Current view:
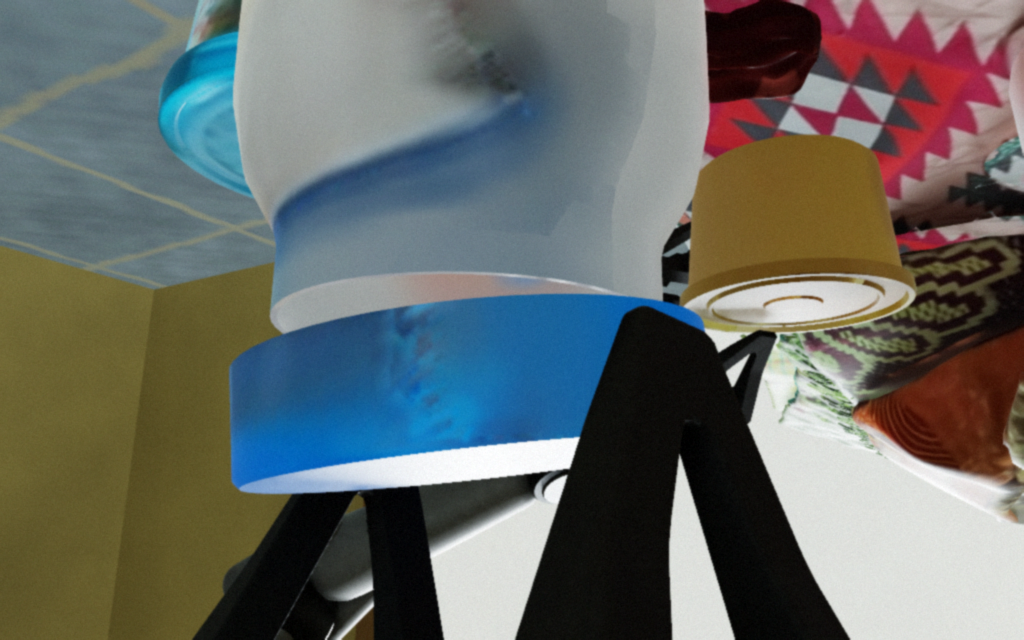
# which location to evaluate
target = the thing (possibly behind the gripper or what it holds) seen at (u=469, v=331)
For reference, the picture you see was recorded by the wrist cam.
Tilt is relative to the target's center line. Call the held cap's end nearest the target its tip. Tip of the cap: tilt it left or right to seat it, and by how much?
Right by 7°
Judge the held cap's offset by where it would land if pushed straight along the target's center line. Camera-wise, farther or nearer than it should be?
Nearer
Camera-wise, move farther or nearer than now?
Farther
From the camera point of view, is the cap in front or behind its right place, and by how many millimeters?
In front, 12.1 mm
